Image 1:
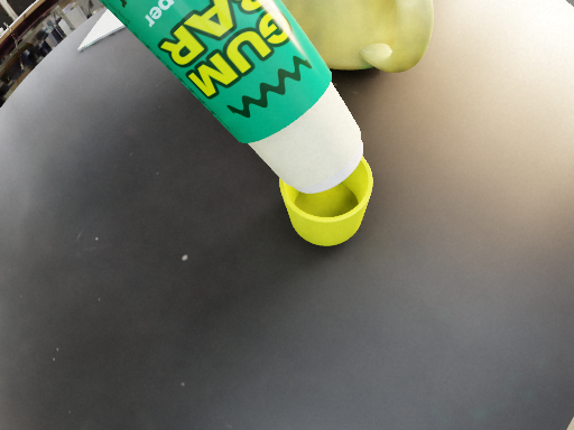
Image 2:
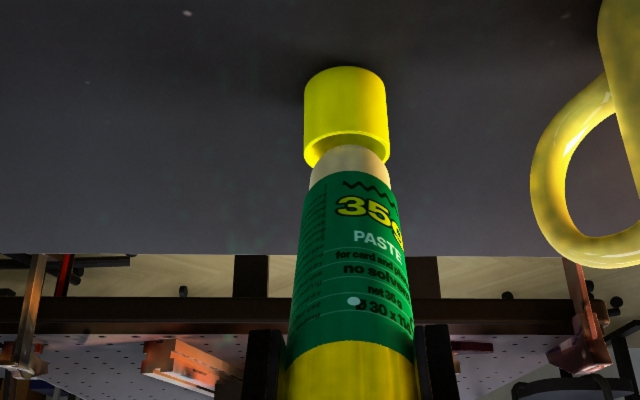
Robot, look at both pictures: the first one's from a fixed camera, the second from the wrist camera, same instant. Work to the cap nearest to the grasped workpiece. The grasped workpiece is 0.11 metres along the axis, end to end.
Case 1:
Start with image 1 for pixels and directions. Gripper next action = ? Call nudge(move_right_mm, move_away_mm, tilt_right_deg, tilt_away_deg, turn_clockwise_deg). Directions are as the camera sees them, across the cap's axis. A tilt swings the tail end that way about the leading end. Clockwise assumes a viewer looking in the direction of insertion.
nudge(-0.1, -0.7, 28, -16, 0)
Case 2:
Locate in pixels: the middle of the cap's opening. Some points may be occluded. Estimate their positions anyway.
(326, 177)
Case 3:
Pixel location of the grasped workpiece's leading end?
(326, 161)
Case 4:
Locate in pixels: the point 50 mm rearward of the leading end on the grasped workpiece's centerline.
(213, 22)
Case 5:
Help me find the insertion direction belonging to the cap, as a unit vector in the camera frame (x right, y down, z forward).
[0.13, 0.38, 0.92]
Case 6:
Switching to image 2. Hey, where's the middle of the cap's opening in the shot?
(346, 154)
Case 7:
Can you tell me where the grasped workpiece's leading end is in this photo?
(349, 175)
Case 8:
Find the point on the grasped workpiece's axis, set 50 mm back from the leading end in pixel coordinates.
(350, 263)
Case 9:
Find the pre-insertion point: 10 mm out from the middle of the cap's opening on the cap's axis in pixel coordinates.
(347, 179)
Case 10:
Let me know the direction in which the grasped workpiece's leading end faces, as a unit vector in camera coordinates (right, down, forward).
[0.04, -0.52, 0.85]
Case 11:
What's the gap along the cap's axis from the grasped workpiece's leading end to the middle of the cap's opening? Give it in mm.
8.6 mm
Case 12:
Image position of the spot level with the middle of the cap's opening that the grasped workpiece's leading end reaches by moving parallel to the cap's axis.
(348, 154)
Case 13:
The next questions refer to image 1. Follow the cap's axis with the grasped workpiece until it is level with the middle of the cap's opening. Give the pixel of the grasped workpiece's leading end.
(326, 176)
